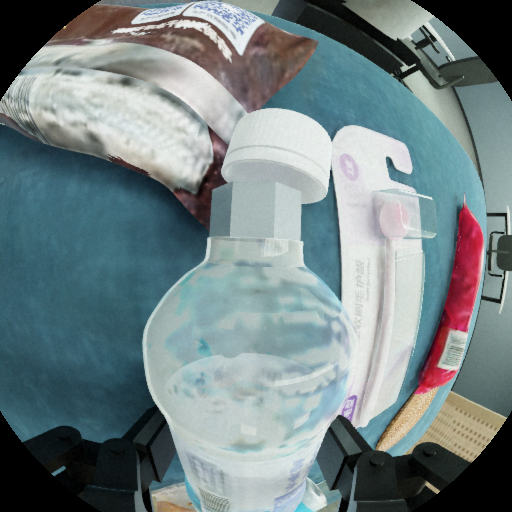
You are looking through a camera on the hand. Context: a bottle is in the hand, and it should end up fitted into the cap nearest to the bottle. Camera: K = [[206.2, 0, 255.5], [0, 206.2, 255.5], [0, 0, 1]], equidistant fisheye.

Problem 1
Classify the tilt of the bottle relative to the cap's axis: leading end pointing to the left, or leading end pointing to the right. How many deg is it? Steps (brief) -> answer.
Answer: Leading end at (257, 194)
50 mm back along its center line: (250, 363)
If it were straight, that would be at (220, 363)
The difference has a component of 29.1 px to the right
At about 3.33 px/mm, that's 29.1 / 3.33 = 8.7 mm
Its tail end leans asin(8.7 / 50) = 10° that way, so its leading end points to the left
=> left, 10°
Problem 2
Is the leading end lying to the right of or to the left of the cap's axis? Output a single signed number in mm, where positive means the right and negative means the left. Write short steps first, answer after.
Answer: Leading end at (257, 194), cap at (273, 185)
Gap along the axis ≈ 3.6 mm
Pushed straight in, it lands at (260, 182)
Its miss has a component of 13.6 px to the left
Scale that way ≈ 3.55 px/mm
Offset = 13.6 / 3.55 = 3.8 mm
=> -3.8
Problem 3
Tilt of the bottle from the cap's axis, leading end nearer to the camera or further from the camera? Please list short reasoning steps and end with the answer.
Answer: If it were straight, the bottle would be seen about 72° from end-on
It's seen about 75° from end-on
Its tail end leans 75 - 72 = 3° further from the camera, so its leading end points nearer to the camera
=> nearer
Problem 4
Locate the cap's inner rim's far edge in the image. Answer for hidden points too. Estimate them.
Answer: (269, 199)
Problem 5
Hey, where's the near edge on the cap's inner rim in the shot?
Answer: (280, 164)
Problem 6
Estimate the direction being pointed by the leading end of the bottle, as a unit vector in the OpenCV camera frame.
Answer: [0.04, -1.00, -0.03]
